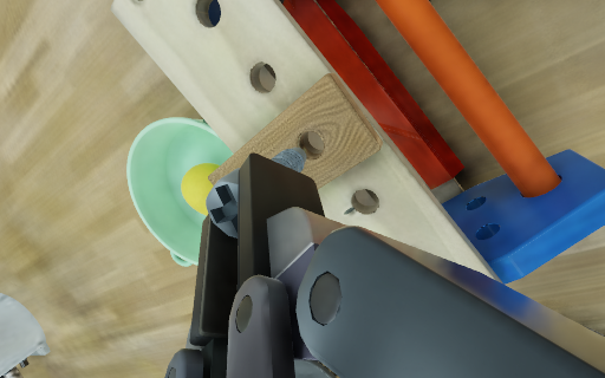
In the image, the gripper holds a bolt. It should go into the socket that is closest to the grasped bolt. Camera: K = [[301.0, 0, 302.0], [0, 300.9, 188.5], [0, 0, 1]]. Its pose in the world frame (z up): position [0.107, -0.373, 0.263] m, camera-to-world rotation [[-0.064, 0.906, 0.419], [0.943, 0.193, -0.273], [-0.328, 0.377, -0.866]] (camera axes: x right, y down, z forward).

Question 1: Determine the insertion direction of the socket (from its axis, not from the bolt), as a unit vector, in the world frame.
[0.00, 0.00, -1.00]

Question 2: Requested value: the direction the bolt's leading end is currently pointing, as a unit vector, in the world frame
[0.00, -0.01, -1.00]
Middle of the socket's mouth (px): [309, 145]
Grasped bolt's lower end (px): [297, 156]
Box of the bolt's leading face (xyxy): [288, 146, 307, 165]
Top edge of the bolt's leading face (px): [297, 146]
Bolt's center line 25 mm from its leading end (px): [273, 176]
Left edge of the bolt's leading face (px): [288, 155]
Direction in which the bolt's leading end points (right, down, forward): [0.32, -0.38, 0.87]
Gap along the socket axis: 17.4 mm
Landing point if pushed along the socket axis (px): [310, 145]
